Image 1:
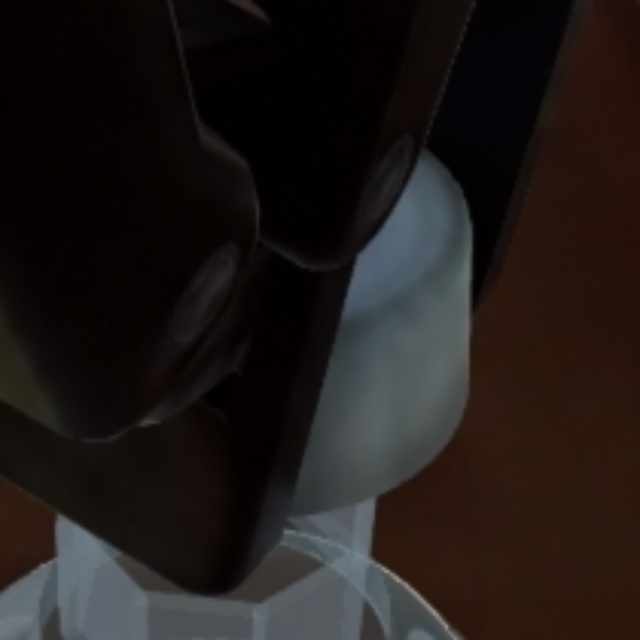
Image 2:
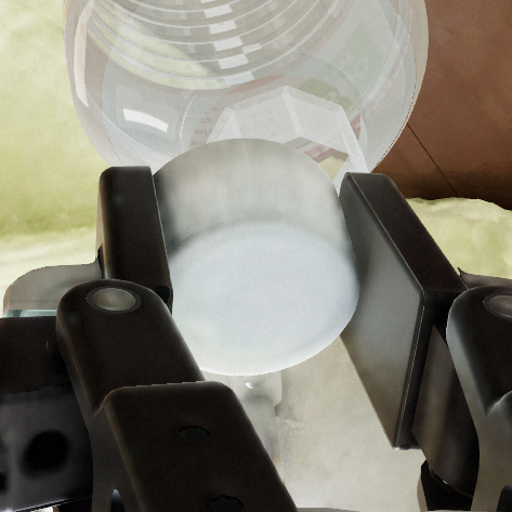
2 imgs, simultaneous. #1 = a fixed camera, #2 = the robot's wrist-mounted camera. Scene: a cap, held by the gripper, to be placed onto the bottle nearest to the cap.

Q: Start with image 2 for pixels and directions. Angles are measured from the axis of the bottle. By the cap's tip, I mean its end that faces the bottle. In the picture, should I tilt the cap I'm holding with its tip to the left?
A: Yes

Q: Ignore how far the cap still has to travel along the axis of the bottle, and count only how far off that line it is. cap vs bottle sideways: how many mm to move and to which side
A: 9.0 mm, right

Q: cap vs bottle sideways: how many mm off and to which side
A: 9.0 mm, left

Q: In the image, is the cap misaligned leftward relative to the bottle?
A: Yes

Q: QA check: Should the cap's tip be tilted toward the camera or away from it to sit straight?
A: The tip should be tilted 5° away from the camera.
